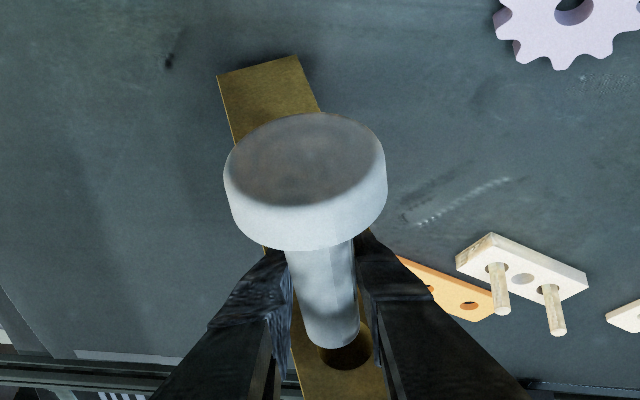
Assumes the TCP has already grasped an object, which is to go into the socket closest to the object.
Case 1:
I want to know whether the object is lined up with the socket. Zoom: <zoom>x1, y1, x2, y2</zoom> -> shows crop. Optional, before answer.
<zoom>220, 140, 480, 400</zoom>
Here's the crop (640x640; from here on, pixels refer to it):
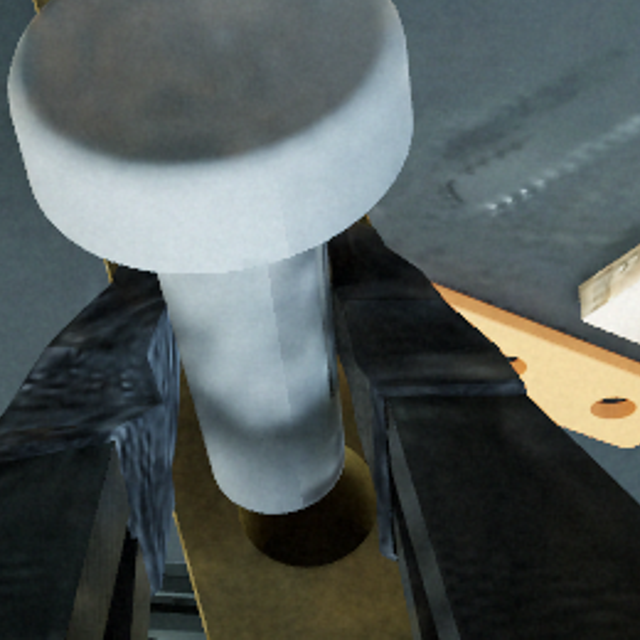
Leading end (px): (278, 458)
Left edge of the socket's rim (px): (238, 513)
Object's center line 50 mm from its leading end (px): (211, 93)
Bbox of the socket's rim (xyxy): [237, 436, 378, 567]
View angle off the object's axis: 36 deg
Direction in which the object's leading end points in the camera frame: [0.12, 0.73, 0.67]
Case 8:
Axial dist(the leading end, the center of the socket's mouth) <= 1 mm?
No
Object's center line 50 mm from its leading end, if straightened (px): (219, 161)
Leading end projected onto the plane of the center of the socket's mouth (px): (291, 522)
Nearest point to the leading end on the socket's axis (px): (296, 435)
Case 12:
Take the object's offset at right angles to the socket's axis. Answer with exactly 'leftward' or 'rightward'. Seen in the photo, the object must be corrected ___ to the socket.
rightward
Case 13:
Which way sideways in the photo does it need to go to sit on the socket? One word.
right
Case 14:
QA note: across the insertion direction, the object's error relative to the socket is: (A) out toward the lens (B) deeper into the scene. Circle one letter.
A
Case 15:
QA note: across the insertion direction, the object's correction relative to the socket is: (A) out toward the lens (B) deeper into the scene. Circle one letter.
B
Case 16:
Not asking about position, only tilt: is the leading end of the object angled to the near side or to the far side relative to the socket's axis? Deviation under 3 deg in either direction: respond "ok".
Near side
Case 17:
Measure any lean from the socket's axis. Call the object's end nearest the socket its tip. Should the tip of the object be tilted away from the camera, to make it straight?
Yes
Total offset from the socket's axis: 3.2 mm
